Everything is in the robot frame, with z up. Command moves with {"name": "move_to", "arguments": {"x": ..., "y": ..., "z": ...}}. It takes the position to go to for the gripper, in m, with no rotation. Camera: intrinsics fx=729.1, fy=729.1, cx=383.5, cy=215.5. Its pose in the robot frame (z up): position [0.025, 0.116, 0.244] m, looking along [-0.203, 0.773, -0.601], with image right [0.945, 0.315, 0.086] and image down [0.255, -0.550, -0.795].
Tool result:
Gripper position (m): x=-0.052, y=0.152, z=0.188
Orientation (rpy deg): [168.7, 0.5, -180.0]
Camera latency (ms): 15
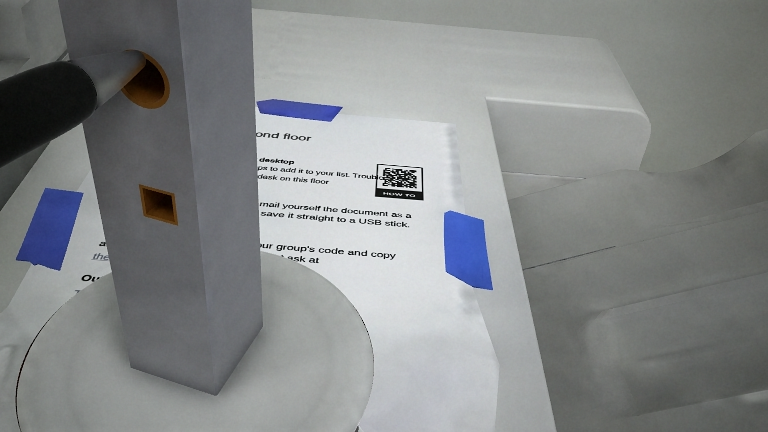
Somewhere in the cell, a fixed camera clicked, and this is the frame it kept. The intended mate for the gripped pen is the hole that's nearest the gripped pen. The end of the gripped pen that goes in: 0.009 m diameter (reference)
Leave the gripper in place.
{"name": "move_to", "arguments": {"x": -0.052, "y": 0.152, "z": 0.188}}

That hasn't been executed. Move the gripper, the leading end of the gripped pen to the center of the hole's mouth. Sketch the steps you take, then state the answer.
Now at x=-0.052, y=0.152, z=0.188
Move by x=0.000, y=0.000, z=-0.004
x: -0.052 + 0.000 = -0.052
y: 0.152 + 0.000 = 0.152
z: 0.188 - 0.004 = 0.184
Answer: {"name": "move_to", "arguments": {"x": -0.052, "y": 0.152, "z": 0.184}}
